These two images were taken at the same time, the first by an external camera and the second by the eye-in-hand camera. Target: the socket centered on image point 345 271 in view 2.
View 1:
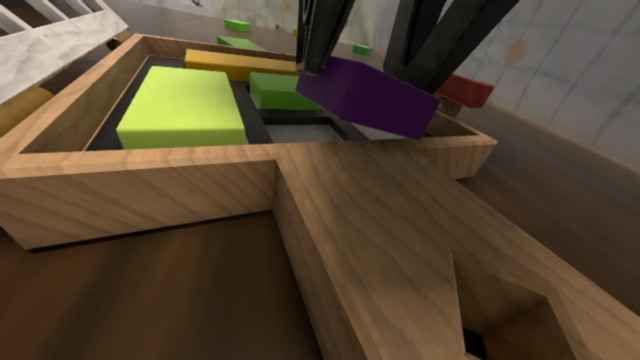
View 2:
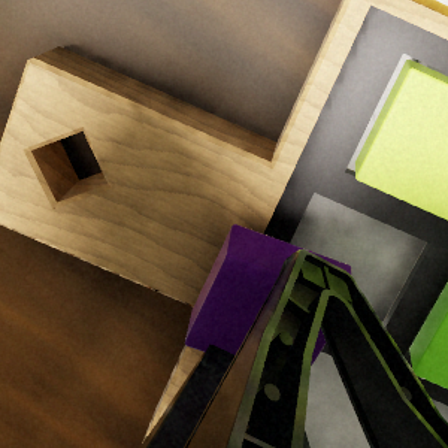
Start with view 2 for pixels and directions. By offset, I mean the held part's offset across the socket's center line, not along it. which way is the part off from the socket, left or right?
left

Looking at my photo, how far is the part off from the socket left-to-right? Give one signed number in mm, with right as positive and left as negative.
-16.7 mm

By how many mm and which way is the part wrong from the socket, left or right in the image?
16.7 mm left

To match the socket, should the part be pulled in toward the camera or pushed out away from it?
Pushed out

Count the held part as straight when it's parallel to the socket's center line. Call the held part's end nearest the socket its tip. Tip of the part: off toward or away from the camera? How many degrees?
Toward, 14°

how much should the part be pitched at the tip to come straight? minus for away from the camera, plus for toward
-14°

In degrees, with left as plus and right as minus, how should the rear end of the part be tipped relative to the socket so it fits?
+2°

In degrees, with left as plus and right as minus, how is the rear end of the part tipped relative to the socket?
-2°

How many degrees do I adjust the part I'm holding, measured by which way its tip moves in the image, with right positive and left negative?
2°
